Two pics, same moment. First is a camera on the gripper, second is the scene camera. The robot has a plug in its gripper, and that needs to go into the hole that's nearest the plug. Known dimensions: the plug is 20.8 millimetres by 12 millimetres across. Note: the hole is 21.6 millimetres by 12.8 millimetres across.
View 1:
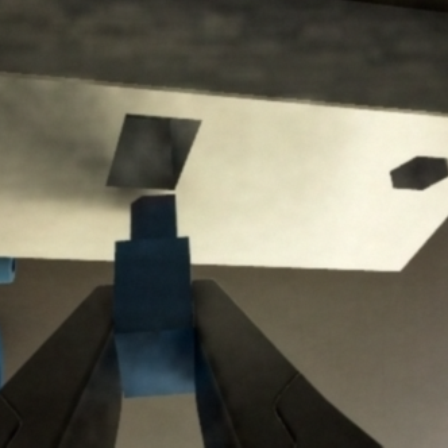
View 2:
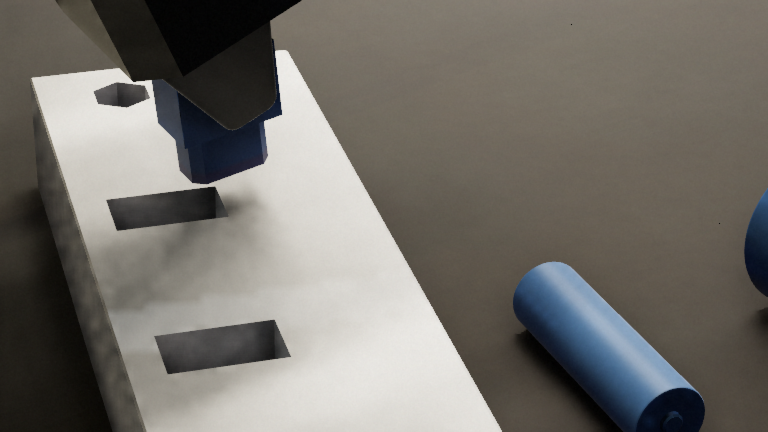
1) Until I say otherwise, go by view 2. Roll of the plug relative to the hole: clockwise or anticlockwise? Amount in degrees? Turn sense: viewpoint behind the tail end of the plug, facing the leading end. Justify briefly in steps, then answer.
Across its leading end, its midline runs from (188, 178) to (263, 151)
Matched to the hole, that would run from (184, 173) to (267, 156)
So it's rolled about 15° anticlockwise
Answer: 15 degrees anticlockwise

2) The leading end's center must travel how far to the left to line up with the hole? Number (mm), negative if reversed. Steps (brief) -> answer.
Leading end at (226, 165), hole at (166, 208)
Gap along the axis ≈ 6.2 mm
Pushed straight in, it lands at (227, 193)
Its miss has a component of 60.7 px to the right
Scale that way ≈ 5.18 px/mm
Offset = 60.7 / 5.18 = 11.7 mm
Answer: +11.7

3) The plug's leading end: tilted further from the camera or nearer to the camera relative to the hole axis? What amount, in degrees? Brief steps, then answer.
Leading end at (226, 165)
10 mm back along its center line: (220, 121)
If it were straight, that would be at (224, 119)
The difference has a component of 1.6 px nearer to the camera
At about 2.33 px/mm, that's 1.6 / 2.33 = 0.7 mm
Its tail end leans asin(0.7 / 10) = 4° that way, so its leading end points further from the camera
Answer: 4 degrees further

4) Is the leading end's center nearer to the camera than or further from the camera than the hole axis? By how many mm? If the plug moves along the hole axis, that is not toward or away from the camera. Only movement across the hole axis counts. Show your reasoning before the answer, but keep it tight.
View 2: leading end at (226, 165), hole at (166, 208)
View 1: leading end at (155, 223), hole at (151, 154)
Let g be the gap along the axis, d the offset away from view 2's camera, and s the offset to the right in view 2
s ≈ 11.7 mm
In view 2 it looks 7.8 mm out along the axis: 0.88 g + 0.48 d - 0.01 s = 7.8
In view 1 it looks 0.1 mm across the axis (right is positive): 0.92 d - 0.39 s = 0.1
Solving: g = 6.2 mm, d = 5.1 mm
Answer: 5.1 mm further
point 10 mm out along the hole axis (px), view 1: (154, 204)
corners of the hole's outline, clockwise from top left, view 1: (125, 113), (202, 120), (174, 190), (105, 186)
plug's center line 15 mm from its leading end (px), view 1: (156, 297)
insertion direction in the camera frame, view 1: [-0.10, -0.75, 0.66]
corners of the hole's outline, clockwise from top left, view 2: (105, 199), (215, 186), (228, 216), (116, 230)
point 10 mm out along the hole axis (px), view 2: (164, 162)
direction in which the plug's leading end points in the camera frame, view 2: [0.07, 0.83, 0.55]
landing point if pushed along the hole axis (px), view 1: (154, 194)

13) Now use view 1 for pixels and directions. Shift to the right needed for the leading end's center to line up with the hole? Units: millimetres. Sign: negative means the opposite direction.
-0.1

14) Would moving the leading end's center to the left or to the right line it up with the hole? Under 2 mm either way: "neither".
neither
